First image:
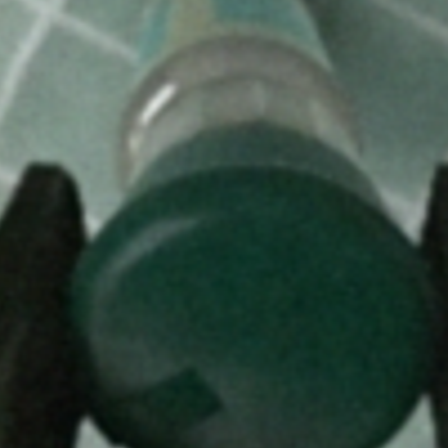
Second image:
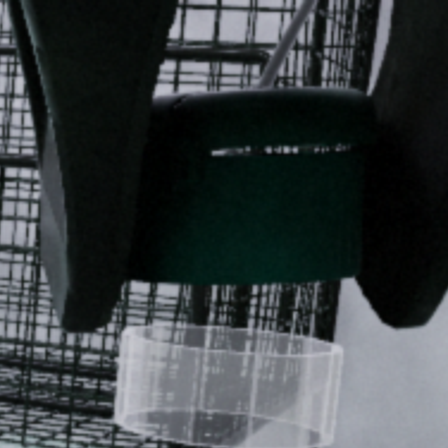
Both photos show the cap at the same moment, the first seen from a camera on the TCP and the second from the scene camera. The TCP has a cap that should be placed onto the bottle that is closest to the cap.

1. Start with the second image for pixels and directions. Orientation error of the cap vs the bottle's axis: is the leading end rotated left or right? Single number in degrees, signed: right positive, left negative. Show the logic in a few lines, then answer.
Leading end at (237, 275)
20 mm back along its center line: (239, 129)
If it were straight, that would be at (252, 130)
The difference has a component of 13.4 px left
At about 7.38 px/mm, that's 13.4 / 7.38 = 1.8 mm
Its rear end leans asin(1.8 / 20) = 5° that way, so its leading end points right
Final answer: 5
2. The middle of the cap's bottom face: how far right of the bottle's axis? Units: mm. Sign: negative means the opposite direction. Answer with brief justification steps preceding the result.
Leading end at (237, 275), bottle at (230, 338)
Gap along the axis ≈ 8.9 mm
Pushed straight on, it lands at (230, 338)
Its miss has a component of 0.1 px right
Scale that way ≈ 7.18 px/mm
Offset = 0.1 / 7.18 = 0.0 mm
Final answer: 0.0
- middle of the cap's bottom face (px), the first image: (253, 258)
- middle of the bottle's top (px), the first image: (250, 227)
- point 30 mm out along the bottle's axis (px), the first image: (265, 351)
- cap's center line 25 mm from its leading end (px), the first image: (243, 368)
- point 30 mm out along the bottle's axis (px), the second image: (253, 121)
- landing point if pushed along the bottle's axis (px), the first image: (250, 227)
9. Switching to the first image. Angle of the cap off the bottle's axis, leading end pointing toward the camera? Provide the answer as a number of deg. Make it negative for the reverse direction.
-2
